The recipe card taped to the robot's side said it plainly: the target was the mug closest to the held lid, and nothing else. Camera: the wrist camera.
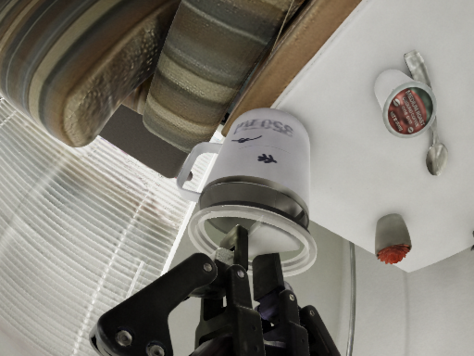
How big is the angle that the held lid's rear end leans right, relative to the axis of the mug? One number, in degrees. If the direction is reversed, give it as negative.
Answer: -1.9
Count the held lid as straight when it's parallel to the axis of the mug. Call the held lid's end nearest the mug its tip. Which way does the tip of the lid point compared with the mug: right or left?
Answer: Right
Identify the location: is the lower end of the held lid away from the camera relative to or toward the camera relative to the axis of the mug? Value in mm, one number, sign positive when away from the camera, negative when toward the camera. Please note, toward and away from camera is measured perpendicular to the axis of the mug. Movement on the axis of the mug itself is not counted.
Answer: -5.4
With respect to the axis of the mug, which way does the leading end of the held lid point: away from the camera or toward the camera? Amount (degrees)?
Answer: 4.9 degrees away
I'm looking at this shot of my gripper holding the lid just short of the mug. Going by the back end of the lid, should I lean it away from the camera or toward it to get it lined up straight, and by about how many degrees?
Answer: Away from the camera, 4.9°
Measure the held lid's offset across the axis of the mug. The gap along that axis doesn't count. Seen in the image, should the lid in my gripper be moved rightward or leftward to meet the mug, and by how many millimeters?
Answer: Leftward, 4.0 mm
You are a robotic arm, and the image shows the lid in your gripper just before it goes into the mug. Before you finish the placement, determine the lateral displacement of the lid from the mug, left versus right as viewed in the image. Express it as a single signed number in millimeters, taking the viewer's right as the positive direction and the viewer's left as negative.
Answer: +4.0 mm
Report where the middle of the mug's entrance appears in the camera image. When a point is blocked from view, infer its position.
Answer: (251, 219)
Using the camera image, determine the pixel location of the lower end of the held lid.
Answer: (252, 239)
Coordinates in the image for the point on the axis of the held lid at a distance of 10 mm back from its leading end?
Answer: (249, 251)
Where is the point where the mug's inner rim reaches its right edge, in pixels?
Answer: (304, 230)
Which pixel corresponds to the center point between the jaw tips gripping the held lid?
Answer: (250, 244)
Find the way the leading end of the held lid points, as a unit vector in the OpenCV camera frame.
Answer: [0.27, -0.67, 0.69]
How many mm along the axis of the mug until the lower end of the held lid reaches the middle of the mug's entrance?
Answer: 18.6 mm
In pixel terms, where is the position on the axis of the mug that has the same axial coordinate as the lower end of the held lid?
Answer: (246, 240)
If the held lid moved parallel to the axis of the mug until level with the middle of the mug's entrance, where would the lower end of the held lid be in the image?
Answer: (257, 217)
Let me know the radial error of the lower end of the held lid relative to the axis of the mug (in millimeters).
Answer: 6.7
